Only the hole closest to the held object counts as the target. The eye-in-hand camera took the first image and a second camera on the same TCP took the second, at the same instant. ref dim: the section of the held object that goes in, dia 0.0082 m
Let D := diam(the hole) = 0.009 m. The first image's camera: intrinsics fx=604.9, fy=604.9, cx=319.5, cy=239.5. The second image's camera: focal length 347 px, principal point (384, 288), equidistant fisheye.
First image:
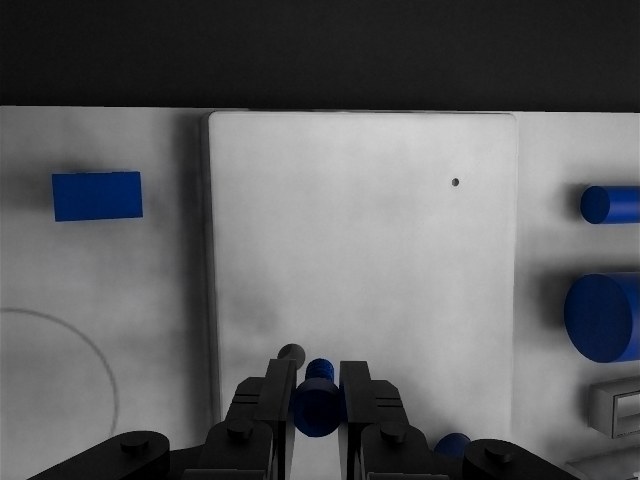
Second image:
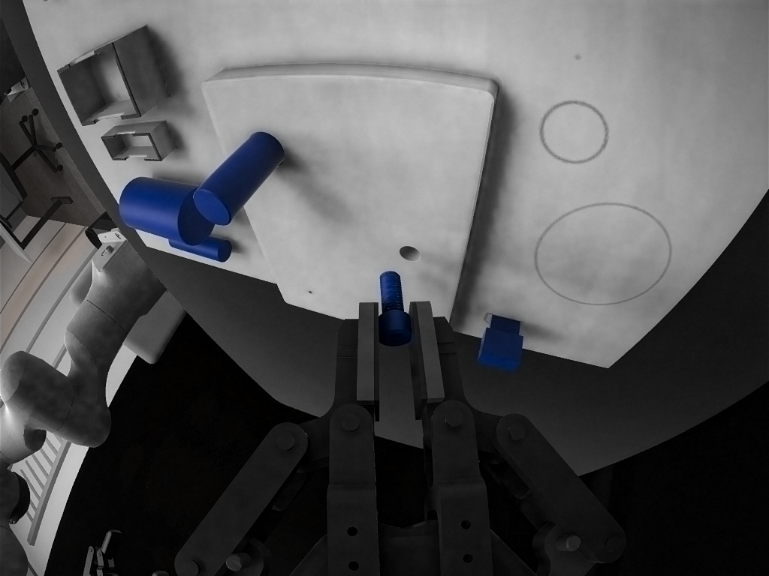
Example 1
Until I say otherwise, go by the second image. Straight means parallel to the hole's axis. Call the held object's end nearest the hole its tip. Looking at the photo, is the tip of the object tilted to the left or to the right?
To the left.
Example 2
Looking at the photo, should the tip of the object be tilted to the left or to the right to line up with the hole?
To the right.
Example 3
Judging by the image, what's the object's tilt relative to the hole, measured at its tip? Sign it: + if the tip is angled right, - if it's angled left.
-20.7°
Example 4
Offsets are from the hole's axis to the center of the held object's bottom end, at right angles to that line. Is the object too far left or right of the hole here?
left
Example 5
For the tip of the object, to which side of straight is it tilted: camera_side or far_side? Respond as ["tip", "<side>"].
["tip", "far_side"]
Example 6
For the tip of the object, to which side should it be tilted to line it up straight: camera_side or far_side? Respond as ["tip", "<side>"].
["tip", "camera_side"]
